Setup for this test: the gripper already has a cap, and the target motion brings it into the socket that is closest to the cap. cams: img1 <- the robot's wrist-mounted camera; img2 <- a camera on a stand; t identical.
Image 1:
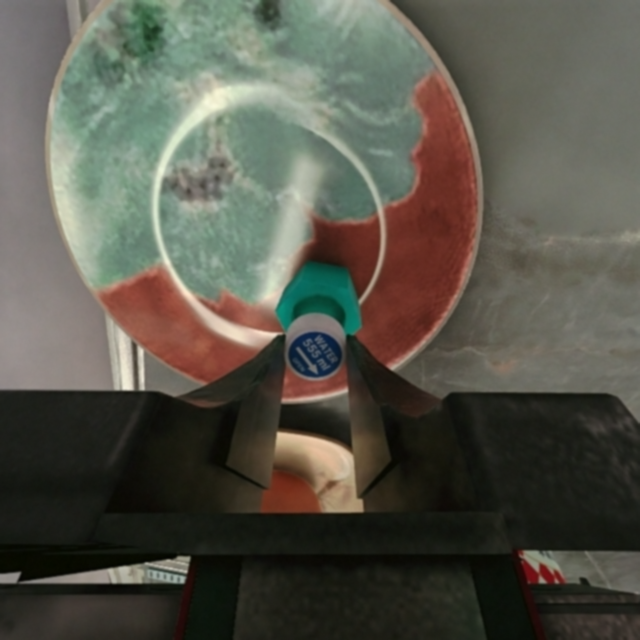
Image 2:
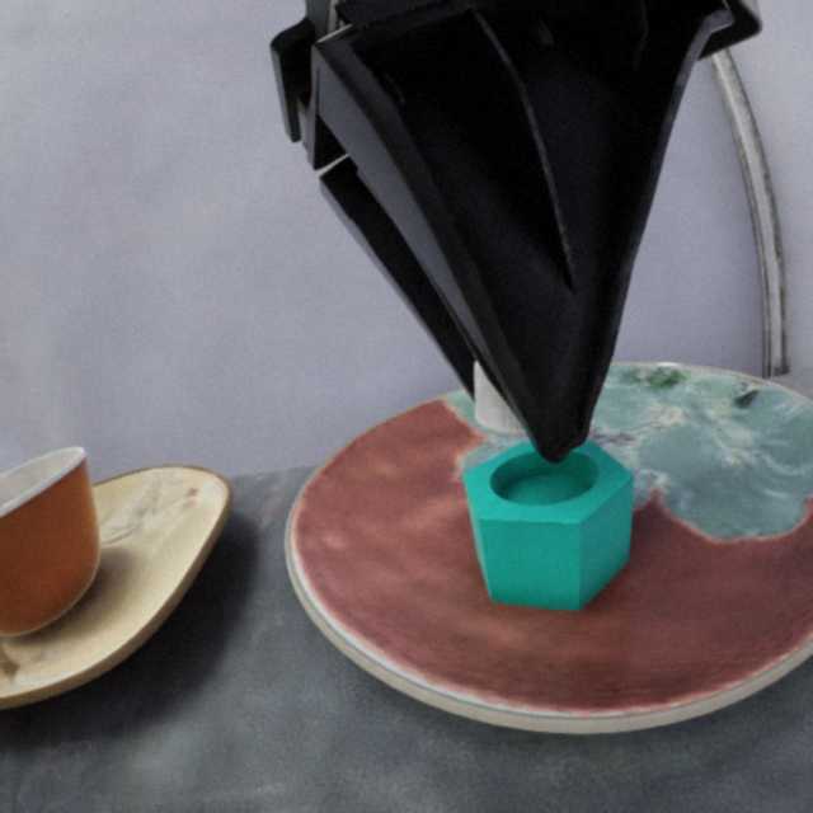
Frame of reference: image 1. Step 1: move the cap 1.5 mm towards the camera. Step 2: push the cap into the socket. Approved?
Not yet. Swing the cap's tail end 3 degrees left and 7 degrees away from the camera, pivoting on its leading end. Then make that move, and push it straight in.
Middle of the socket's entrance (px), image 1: x=318, y=319
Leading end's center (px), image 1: x=315, y=340
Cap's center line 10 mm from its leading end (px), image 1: x=315, y=350
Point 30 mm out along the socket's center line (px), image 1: x=313, y=351
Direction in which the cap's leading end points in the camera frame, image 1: [0.00, -0.41, 0.91]
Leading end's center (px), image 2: x=532, y=413
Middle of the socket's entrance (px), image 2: x=544, y=474
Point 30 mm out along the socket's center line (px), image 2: x=532, y=368
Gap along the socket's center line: 18.4 mm
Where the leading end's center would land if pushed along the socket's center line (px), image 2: x=539, y=476
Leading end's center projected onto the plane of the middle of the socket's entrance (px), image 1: x=318, y=321
